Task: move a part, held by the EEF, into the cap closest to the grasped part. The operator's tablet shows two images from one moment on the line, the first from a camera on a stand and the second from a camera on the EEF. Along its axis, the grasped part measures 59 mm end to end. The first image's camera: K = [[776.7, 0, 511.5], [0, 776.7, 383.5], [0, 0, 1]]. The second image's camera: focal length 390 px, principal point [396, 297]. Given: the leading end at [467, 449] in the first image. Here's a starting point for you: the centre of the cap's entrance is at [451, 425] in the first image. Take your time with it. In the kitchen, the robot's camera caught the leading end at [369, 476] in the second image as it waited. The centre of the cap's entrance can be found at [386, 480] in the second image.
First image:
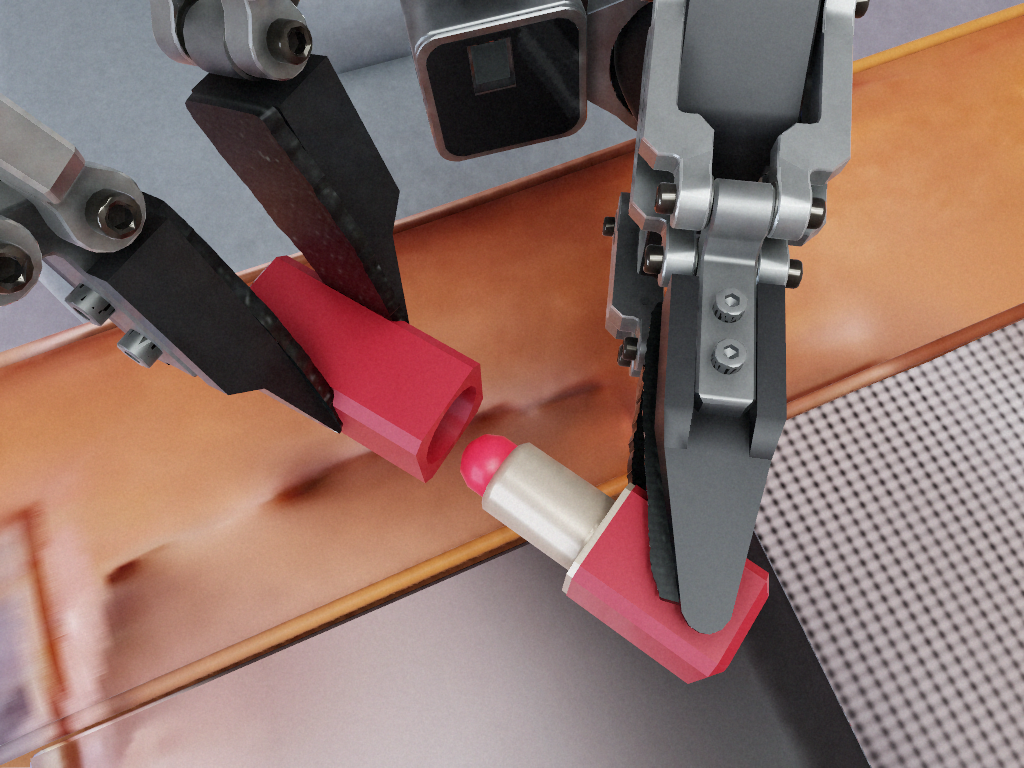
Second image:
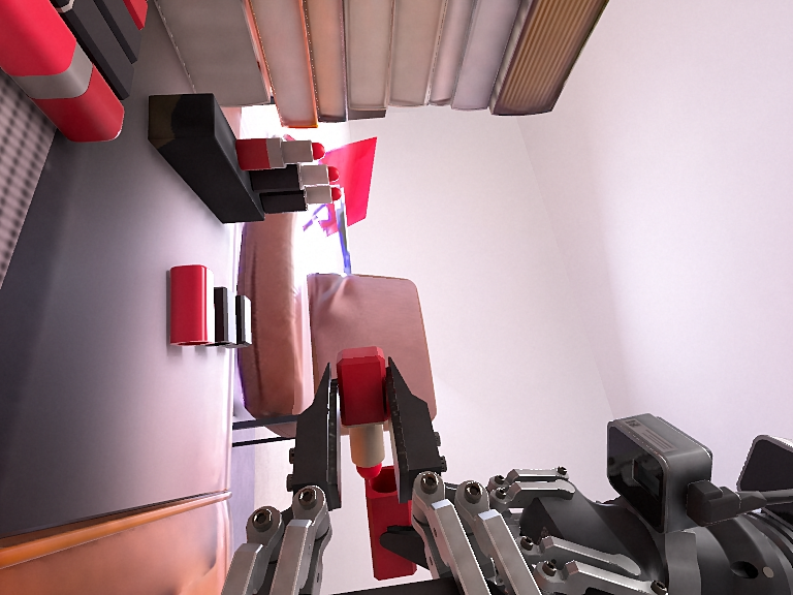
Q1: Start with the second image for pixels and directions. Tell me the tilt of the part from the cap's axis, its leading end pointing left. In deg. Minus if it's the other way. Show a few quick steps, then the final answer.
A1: Leading end at [369, 476]
50 mm back along its center line: [361, 372]
If it were straight, that would be at [360, 375]
The difference has a component of 1.4 px right
At about 2.29 px/mm, that's 1.4 / 2.29 = 0.6 mm
Its rear end leans asin(0.6 / 50) = 1° that way, so its leading end points left
So: 1
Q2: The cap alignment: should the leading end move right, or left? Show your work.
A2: Leading end at [369, 476], cap at [386, 480]
Gap along the axis ≈ 3.3 mm
Pushed straight in, it lands at [370, 482]
Its miss has a component of 16.5 px left
Scale that way ≈ 2.16 px/mm
Offset = 16.5 / 2.16 = 7.6 mm
So: Right
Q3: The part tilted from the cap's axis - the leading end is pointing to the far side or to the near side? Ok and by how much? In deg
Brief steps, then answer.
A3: If it were straight, the part would be seen about 53° from end-on
It's seen about 57° from end-on
Its rear end leans 57 - 53 = 4° to the far side, so its leading end points to the near side
So: 4° to the near side
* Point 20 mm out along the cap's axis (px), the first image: [544, 479]
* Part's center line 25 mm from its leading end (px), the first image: [574, 523]
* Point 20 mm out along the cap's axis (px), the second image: [383, 442]
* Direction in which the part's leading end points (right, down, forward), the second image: [0.06, 0.99, 0.15]
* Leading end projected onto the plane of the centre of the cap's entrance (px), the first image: [453, 440]
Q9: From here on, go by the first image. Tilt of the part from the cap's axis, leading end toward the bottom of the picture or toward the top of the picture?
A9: Up
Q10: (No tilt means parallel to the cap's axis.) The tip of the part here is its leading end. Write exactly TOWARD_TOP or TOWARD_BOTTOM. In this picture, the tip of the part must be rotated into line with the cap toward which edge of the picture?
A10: TOWARD_BOTTOM
